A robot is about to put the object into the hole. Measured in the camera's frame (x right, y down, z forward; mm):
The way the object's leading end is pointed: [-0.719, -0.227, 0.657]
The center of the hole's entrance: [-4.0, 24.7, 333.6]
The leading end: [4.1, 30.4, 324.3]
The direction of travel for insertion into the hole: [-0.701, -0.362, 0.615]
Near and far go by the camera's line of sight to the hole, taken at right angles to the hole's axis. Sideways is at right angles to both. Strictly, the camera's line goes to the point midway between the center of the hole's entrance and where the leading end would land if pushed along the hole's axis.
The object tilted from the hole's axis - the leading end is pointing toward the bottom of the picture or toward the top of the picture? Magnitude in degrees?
7° down
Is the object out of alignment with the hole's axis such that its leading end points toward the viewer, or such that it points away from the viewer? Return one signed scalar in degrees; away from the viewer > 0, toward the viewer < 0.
+4
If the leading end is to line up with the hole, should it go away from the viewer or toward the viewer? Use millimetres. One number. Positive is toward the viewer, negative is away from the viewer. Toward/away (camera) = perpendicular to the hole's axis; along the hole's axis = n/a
-1
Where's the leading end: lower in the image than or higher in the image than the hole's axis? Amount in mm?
1 mm lower
